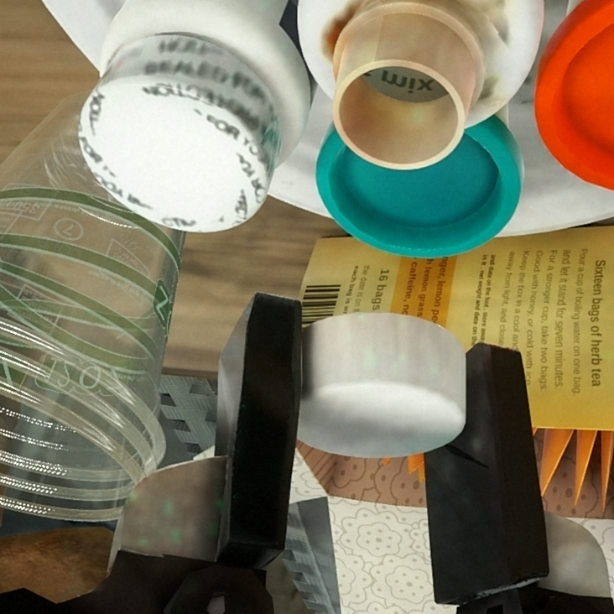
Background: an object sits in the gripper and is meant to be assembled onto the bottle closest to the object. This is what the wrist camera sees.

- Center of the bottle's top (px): (397, 119)
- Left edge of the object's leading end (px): (284, 351)
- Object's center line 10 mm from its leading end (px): (373, 417)
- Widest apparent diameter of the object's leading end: 180 px
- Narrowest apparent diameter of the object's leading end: 87 px
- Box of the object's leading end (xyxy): [284, 309, 464, 396]
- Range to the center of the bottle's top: 12.7 cm
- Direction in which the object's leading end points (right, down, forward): [0.04, -0.89, 0.46]
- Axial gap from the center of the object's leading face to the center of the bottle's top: 35.7 mm
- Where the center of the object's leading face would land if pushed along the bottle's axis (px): (408, 190)
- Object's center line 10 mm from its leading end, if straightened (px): (362, 414)
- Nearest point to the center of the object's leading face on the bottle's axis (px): (356, 294)
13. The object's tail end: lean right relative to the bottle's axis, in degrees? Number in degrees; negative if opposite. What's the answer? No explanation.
9.6
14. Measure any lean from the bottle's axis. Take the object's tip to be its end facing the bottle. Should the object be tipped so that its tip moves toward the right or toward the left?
Its tip should move toward the right.
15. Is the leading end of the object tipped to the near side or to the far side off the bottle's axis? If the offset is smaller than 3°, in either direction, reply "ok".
Near side
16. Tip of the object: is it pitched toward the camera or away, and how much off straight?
Toward, 3.6°
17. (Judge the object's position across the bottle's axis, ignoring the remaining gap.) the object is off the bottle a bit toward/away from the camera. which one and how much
away, 14.5 mm
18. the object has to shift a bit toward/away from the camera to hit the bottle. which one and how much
toward, 14.5 mm
